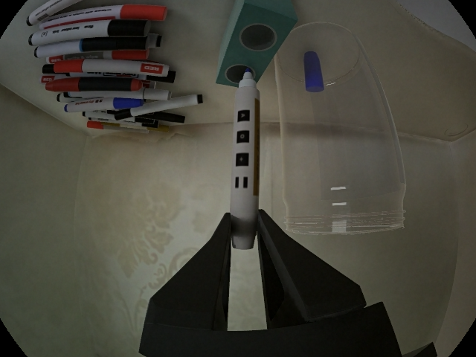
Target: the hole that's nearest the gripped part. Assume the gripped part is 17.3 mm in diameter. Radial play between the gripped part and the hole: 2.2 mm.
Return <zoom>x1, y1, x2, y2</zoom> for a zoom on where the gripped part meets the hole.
<zoom>190, 30, 310, 150</zoom>
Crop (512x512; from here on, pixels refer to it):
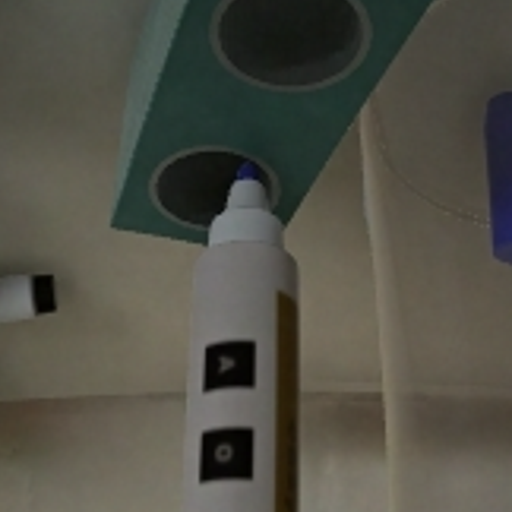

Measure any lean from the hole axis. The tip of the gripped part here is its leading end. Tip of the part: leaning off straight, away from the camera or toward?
Toward

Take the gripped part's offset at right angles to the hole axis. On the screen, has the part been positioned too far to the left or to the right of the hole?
It has been positioned too far to the right.

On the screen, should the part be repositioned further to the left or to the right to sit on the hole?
It should be repositioned further to the left.

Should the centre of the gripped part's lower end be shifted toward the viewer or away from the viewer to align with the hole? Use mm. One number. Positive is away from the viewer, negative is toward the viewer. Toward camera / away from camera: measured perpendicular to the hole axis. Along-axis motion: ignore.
+8
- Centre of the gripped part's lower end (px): (248, 164)
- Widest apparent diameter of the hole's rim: 117 px
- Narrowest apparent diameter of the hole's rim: 76 px
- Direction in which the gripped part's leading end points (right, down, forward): [0.04, -0.99, 0.14]
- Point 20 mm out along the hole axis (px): (211, 272)
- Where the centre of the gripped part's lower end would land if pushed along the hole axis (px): (248, 163)
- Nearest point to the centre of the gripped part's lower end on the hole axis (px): (214, 192)
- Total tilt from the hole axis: 4 degrees
